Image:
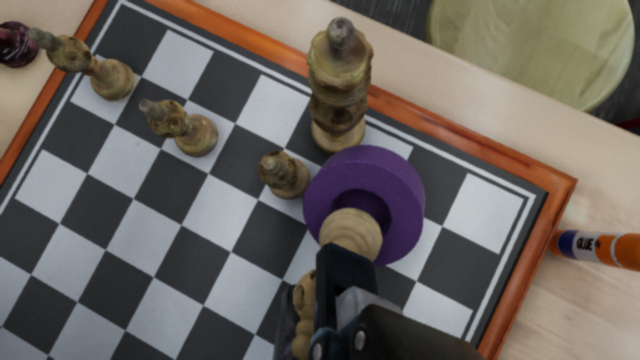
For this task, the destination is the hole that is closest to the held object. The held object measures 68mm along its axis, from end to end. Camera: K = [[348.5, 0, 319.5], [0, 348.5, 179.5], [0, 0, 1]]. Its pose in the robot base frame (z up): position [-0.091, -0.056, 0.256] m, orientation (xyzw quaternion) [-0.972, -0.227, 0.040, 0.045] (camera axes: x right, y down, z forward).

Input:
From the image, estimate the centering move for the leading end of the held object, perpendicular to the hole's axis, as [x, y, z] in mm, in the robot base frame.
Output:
[0.2, 2.7, 1.8]
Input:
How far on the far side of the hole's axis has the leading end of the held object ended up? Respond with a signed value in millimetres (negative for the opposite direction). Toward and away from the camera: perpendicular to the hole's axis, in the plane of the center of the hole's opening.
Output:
3
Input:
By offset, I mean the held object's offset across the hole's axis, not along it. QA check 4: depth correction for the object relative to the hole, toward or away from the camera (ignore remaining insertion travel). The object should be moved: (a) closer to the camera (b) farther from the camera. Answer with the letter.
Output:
a
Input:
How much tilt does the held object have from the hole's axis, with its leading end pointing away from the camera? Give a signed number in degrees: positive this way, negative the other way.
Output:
-0.3
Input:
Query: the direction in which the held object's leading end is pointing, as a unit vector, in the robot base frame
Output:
[0.01, 0.57, -0.82]
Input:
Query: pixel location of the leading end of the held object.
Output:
[352, 233]
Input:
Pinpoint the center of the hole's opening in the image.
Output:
[359, 217]
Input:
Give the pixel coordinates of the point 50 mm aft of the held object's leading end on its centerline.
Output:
[318, 312]
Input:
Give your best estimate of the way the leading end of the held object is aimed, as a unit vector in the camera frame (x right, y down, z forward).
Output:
[0.31, -0.42, 0.85]
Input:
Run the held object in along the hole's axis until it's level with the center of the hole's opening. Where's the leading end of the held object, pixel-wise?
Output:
[356, 222]
